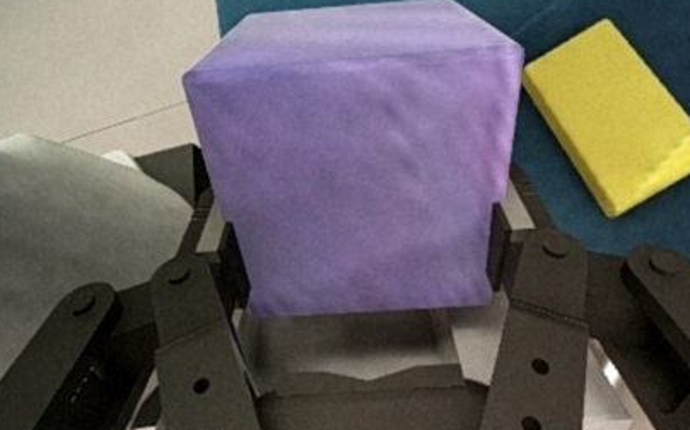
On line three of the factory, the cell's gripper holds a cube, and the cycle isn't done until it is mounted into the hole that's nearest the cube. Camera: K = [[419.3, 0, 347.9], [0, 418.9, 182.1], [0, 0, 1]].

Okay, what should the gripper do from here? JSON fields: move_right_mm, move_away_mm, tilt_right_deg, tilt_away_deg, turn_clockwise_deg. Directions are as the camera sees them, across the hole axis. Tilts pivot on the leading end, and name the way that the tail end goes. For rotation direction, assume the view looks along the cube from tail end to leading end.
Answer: {"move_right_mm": -9.3, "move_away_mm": -6.7, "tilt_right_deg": 2, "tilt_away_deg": 1, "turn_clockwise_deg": -1}
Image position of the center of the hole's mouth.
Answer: [342, 291]
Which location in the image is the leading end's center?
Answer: [364, 236]
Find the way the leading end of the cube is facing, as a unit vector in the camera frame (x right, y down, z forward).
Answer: [0.08, 0.85, 0.52]
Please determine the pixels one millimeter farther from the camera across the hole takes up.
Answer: 2.0
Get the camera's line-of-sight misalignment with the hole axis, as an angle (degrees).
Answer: 46
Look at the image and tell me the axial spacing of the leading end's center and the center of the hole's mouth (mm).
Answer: 19.4
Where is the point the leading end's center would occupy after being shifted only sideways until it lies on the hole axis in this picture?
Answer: [338, 250]
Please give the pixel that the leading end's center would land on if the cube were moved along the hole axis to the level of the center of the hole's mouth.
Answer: [366, 277]
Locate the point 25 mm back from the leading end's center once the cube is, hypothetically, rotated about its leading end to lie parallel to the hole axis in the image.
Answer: [361, 176]
